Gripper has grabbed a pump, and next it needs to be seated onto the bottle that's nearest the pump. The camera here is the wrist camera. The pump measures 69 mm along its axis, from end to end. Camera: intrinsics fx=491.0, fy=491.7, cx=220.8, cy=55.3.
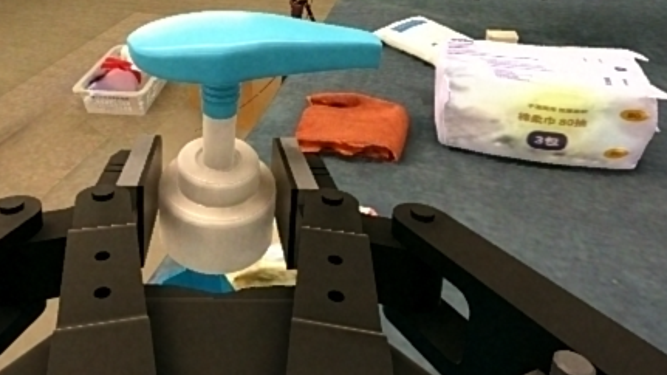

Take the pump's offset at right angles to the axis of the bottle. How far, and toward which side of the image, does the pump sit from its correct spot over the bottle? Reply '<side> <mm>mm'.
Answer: right 11.2mm
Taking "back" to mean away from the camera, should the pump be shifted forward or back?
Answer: forward
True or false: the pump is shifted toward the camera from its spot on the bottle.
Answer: False
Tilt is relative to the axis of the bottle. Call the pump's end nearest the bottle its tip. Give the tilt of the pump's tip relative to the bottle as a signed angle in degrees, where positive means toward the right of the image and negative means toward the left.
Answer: -7.2°
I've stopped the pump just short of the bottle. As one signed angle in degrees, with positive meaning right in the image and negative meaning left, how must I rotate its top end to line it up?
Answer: -7.2°
